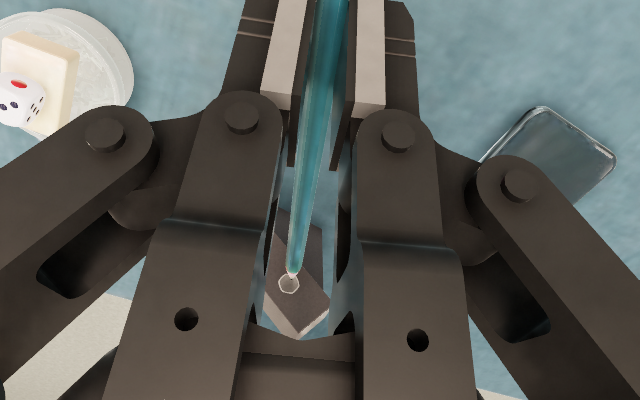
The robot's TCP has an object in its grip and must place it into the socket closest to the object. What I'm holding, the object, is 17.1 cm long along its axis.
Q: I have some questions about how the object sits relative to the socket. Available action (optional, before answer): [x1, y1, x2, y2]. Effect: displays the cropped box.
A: [240, 210, 340, 310]
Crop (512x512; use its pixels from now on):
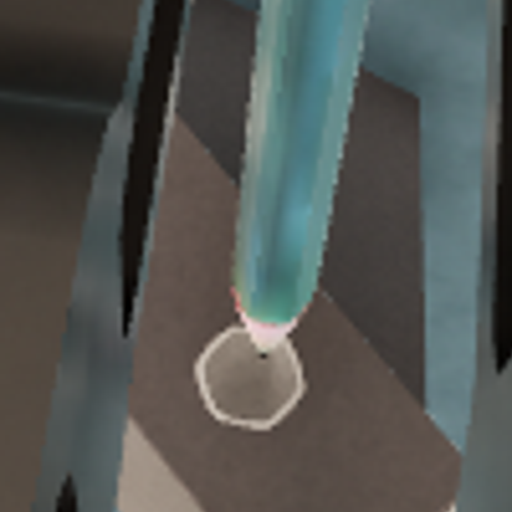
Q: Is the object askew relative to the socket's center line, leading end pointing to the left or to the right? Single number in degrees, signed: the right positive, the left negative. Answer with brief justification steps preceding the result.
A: Leading end at (263, 356)
50 mm back along its center line: (300, 105)
If it were straight, that would be at (340, 133)
The difference has a component of 47.1 px to the left
At about 13.37 px/mm, that's 47.1 / 13.37 = 3.5 mm
Its rear end leans asin(3.5 / 50) = 4° that way, so its leading end points to the right
Answer: 4
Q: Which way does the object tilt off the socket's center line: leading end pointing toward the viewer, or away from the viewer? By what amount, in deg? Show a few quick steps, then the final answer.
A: If it were straight, the object would be seen about 20° from end-on
It's seen about 22° from end-on
Its rear end leans 22 - 20 = 2° away from the viewer, so its leading end points toward the viewer
Answer: Toward, 2°
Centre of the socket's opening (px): (250, 376)
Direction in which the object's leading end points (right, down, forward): [-0.11, 0.53, 0.84]
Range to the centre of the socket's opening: 21.3 cm
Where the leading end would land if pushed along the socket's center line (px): (256, 375)
